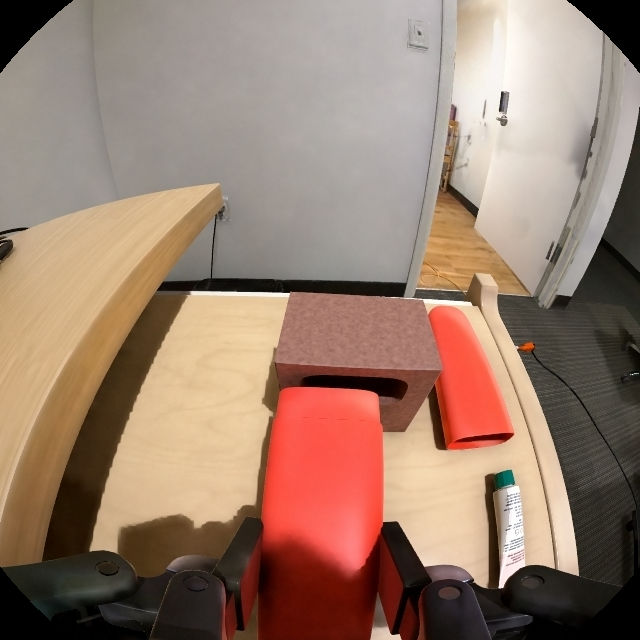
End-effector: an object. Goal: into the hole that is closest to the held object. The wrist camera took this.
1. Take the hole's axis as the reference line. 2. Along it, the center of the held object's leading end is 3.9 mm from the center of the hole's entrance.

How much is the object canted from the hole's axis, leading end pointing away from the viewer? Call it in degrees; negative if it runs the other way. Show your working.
If it were straight, the object would be seen about 60° from end-on
It's seen about 62° from end-on
Its rear end leans 62 - 60 = 2° away from the viewer, so its leading end points toward the viewer
Answer: -2
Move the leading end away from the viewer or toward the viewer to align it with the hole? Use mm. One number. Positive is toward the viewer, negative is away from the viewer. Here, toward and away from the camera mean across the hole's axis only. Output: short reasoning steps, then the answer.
Leading end at (329, 398), hole at (353, 391)
Gap along the axis ≈ 3.9 mm
Pushed straight in, it lands at (329, 390)
Its miss has a component of 0.6 px toward the viewer
Scale that way ≈ 1.24 px/mm
Offset = 0.6 / 1.24 = 0.5 mm
Answer: -0.5
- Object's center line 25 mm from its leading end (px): (325, 455)
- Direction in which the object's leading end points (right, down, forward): [0.06, -0.71, 0.70]
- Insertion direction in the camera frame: [0.07, -0.69, 0.72]
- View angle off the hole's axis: 58°
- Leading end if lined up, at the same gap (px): (353, 399)
